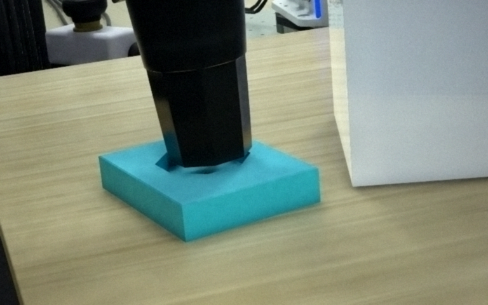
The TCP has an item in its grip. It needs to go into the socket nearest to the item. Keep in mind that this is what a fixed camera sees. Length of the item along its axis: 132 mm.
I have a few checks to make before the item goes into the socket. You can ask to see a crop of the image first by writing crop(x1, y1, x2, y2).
crop(50, 0, 350, 300)
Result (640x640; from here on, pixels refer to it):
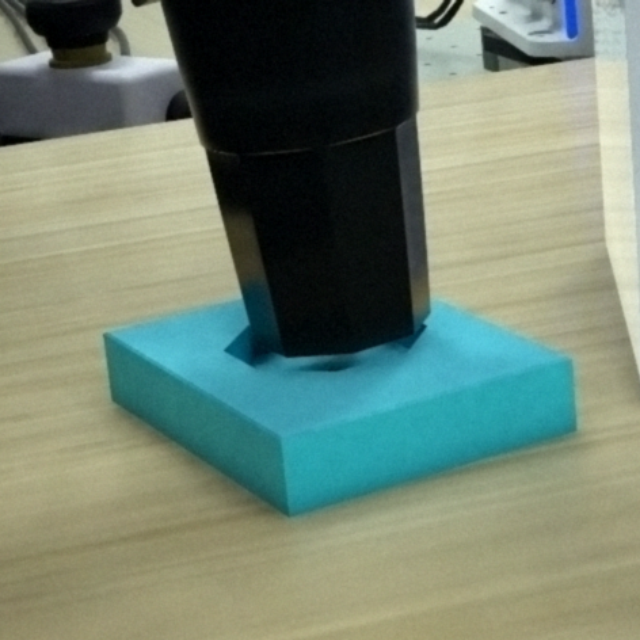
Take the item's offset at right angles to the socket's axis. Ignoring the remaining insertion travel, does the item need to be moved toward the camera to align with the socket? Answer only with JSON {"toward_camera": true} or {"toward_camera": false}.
{"toward_camera": false}
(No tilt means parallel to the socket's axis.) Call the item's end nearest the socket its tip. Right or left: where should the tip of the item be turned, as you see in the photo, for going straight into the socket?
left
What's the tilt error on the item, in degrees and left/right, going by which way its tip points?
4° right
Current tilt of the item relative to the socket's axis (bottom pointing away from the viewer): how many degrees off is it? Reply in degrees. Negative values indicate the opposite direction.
-2
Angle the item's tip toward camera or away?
away
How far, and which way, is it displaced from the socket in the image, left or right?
5.6 mm right
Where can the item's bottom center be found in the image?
(343, 329)
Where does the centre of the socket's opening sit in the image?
(325, 338)
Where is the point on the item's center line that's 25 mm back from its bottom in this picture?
(330, 250)
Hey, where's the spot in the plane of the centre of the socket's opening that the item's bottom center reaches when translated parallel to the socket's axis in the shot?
(344, 340)
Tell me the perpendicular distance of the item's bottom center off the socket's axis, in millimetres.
6.7 mm
